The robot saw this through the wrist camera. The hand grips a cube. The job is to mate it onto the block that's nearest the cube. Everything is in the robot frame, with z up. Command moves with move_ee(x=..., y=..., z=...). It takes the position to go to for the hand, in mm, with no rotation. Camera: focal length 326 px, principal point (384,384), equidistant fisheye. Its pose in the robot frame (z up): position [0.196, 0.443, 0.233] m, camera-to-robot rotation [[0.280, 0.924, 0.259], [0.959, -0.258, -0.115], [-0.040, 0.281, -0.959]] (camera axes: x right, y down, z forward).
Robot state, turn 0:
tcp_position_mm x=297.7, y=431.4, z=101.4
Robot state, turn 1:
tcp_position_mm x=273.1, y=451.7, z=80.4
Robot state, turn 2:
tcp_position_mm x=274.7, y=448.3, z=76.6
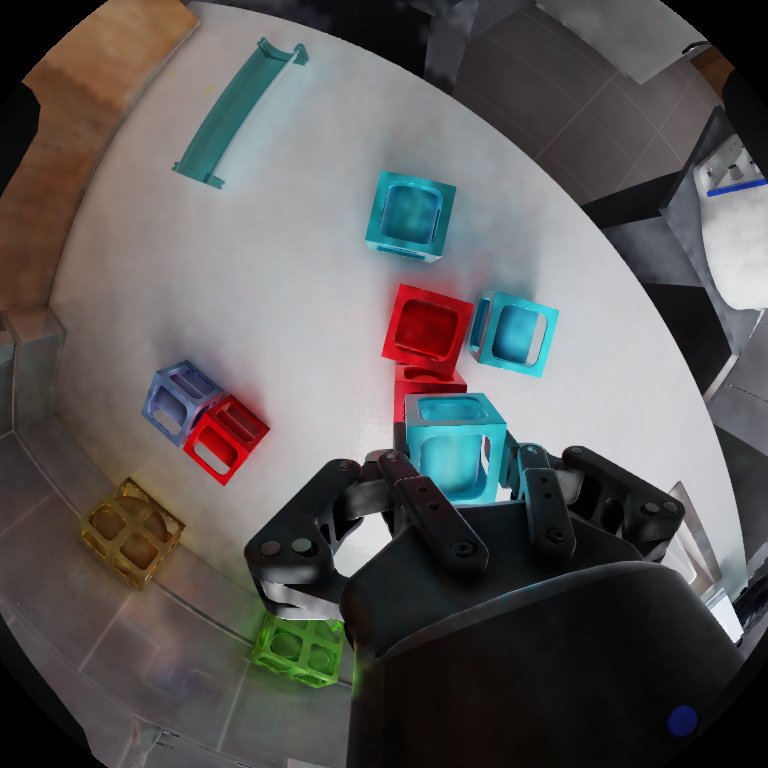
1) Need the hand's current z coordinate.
76.6

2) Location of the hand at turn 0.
x=297.7, y=431.4, z=101.4

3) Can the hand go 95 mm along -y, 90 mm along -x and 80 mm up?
move_ee(x=184.7, y=353.3, z=156.6)
